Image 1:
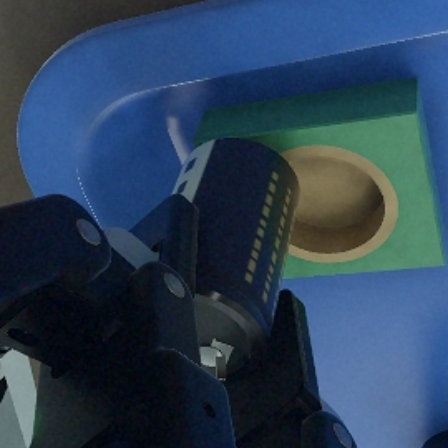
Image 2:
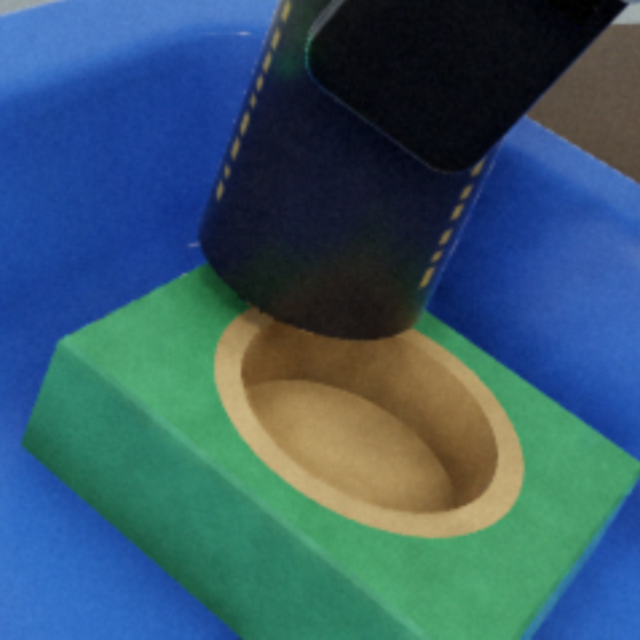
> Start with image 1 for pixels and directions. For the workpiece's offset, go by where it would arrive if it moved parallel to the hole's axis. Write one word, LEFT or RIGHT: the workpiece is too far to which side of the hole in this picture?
LEFT

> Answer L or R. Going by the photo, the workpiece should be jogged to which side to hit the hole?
R

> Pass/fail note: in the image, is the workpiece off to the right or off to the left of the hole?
Off to the left

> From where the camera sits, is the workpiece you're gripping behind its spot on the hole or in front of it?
In front
